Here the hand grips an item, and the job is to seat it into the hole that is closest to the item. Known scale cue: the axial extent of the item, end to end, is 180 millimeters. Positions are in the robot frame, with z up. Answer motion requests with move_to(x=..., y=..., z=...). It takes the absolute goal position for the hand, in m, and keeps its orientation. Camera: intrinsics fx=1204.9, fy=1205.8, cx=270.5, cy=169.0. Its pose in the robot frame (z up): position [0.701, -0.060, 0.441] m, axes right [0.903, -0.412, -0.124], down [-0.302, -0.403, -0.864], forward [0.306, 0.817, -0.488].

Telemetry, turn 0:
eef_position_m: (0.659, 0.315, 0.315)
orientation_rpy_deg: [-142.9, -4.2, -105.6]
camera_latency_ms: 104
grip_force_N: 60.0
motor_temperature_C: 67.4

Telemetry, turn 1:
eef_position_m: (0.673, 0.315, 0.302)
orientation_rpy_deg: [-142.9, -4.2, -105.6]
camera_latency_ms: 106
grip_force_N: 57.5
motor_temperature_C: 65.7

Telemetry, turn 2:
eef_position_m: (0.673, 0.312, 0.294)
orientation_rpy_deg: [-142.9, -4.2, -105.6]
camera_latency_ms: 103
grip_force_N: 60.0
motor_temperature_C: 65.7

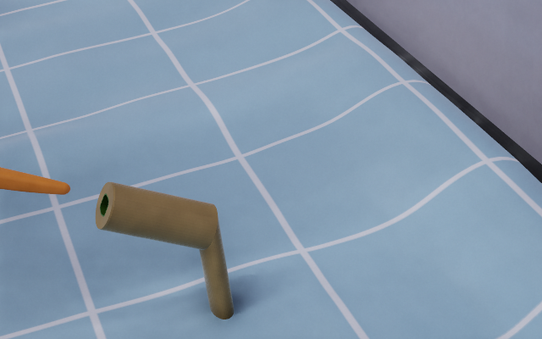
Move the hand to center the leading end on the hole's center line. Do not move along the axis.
move_to(x=0.672, y=0.311, z=0.292)
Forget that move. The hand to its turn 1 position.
move_to(x=0.673, y=0.315, z=0.302)
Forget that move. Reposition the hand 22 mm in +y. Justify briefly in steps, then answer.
Now at (0.673, 0.312, 0.294)
Move by (0.000, 0.022, 0.000)
x: 0.673 + 0.000 = 0.673
y: 0.312 + 0.022 = 0.334
z: 0.294 + 0.000 = 0.294
Answer: move_to(x=0.673, y=0.334, z=0.294)
